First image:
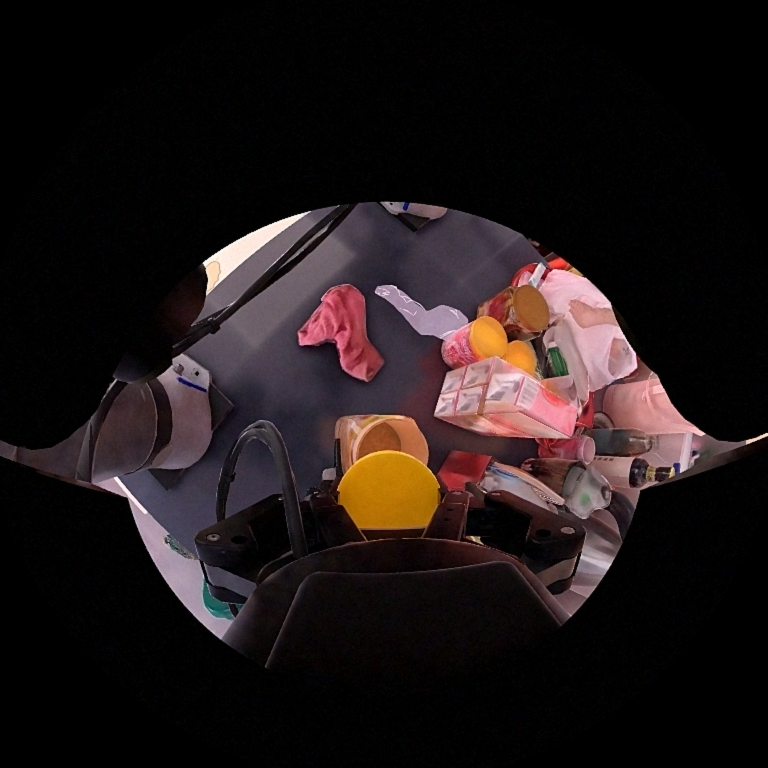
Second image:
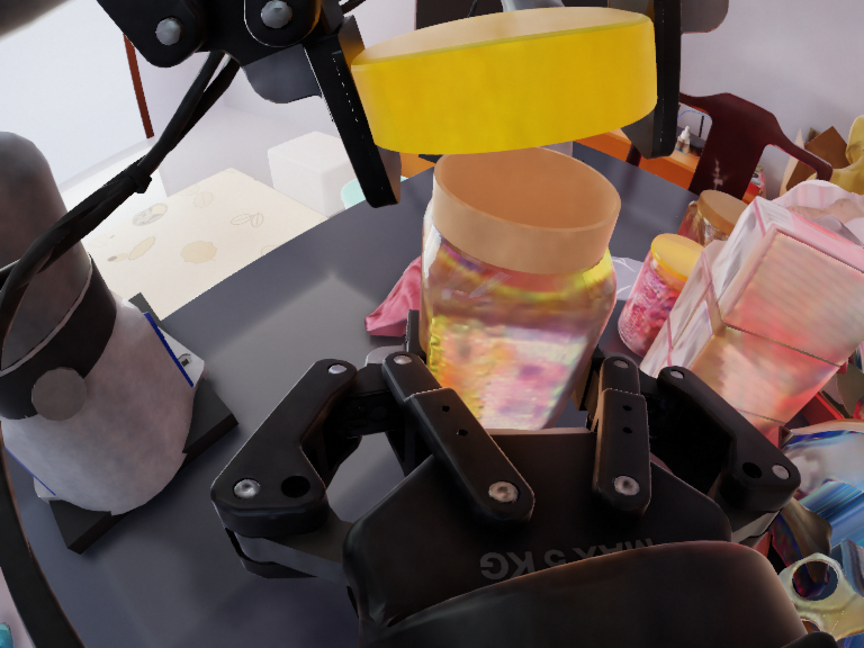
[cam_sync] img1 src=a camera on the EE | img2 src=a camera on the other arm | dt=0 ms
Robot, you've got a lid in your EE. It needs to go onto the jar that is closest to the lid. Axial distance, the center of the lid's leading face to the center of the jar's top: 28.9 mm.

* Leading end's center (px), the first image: (388, 498)
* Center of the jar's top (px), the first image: (393, 456)
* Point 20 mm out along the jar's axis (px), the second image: (540, 111)

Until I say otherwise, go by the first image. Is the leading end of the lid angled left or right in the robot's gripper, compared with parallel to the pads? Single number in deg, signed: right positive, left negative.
0
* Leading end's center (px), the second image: (509, 96)

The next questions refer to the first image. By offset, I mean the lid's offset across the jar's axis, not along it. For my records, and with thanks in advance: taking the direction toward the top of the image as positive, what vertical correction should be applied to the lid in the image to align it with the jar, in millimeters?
+21.7 mm

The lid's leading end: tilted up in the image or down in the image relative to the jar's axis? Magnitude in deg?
Down, 2°

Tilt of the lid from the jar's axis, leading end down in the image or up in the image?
Down
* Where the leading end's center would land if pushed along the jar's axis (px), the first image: (375, 487)
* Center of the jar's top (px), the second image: (529, 177)
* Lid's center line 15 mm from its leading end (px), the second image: (495, 26)
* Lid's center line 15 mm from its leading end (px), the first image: (389, 505)

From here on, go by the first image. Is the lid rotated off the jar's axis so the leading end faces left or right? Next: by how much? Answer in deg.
Right, 16°

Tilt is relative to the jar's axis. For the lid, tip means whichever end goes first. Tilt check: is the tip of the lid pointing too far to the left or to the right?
right
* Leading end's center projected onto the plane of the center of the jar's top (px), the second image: (493, 214)
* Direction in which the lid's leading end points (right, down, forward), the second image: [0.24, 0.70, 0.68]

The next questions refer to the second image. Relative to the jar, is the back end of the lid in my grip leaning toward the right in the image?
No

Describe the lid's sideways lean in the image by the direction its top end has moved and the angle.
Left, 16°
